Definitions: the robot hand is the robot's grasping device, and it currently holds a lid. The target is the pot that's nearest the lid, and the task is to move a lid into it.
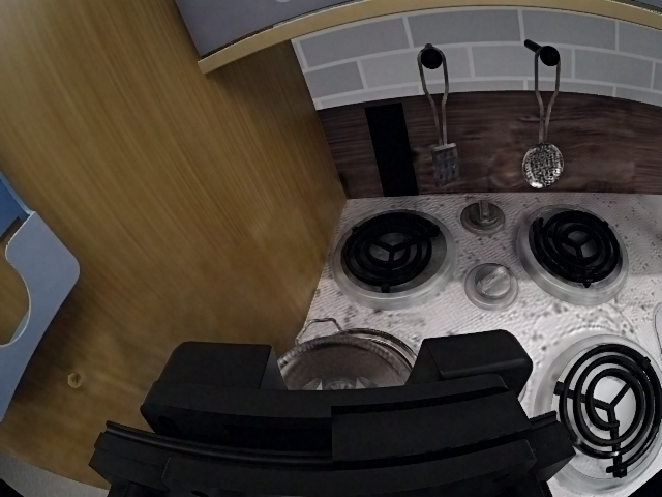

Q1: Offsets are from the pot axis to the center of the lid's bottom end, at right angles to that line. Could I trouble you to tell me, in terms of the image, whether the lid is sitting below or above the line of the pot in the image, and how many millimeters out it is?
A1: Below, 13.3 mm
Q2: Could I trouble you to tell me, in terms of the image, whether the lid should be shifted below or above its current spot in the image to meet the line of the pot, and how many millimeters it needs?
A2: Above, 13.3 mm
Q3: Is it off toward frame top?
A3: No
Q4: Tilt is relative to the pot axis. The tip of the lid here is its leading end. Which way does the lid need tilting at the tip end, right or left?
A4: Right
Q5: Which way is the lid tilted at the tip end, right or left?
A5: Left
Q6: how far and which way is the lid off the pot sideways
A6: 1.7 mm left
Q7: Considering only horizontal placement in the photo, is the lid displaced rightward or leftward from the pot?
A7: It's displaced leftward.
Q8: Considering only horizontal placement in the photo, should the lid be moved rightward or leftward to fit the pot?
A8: It should be moved rightward.
